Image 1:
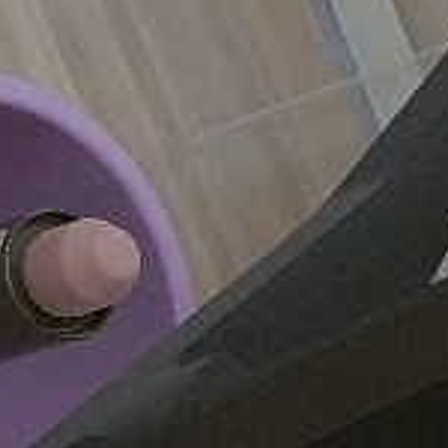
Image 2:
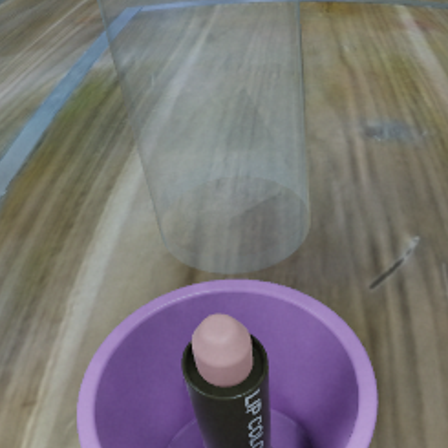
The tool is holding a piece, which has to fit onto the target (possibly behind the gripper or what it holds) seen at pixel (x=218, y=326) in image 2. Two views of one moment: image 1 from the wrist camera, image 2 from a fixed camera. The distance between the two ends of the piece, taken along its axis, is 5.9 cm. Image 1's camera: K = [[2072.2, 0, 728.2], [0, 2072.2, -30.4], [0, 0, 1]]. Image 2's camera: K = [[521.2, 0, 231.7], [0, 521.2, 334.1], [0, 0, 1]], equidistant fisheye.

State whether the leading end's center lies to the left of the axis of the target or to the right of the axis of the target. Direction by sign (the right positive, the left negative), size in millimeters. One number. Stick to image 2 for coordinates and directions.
4.4
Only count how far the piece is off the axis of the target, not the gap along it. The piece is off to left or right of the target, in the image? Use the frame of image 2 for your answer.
Right
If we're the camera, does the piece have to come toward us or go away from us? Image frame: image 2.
away from us
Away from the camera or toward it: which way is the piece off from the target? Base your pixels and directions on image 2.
toward
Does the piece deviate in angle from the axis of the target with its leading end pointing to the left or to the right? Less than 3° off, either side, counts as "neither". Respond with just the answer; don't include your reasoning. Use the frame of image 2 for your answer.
neither
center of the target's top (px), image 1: [122, 253]
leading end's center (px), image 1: [236, 220]
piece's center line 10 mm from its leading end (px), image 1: [309, 196]
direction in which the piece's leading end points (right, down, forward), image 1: [-0.84, 0.30, 0.45]
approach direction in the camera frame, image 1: [-0.83, 0.28, 0.49]
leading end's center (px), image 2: [234, 219]
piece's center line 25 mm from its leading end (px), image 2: [202, 34]
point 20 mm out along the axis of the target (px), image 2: [202, 231]
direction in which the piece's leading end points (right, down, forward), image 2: [0.13, 0.61, 0.78]
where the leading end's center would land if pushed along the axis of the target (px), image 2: [246, 327]
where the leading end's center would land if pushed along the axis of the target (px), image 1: [92, 265]
